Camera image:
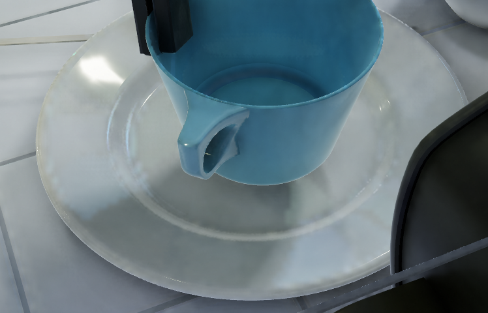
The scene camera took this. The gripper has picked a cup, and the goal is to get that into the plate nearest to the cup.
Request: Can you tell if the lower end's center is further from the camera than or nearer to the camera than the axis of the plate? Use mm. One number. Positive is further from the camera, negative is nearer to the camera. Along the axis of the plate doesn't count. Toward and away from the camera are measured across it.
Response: -18.1
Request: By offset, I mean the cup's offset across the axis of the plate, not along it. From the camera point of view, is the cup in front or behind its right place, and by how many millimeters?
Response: In front, 18.1 mm
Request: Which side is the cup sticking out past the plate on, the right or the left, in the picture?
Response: right
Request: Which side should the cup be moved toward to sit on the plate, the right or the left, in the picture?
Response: left
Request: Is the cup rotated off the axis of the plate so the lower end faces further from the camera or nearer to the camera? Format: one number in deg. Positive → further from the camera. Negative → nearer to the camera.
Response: 1
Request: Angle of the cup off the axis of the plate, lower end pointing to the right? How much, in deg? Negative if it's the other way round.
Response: -1
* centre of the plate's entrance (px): (252, 110)
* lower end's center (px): (261, 130)
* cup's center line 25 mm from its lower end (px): (262, 92)
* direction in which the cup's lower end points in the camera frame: [0.01, 0.66, 0.75]
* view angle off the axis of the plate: 45°
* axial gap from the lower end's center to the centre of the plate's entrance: 4.5 mm
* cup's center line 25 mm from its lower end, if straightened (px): (261, 91)
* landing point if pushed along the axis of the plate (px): (261, 137)
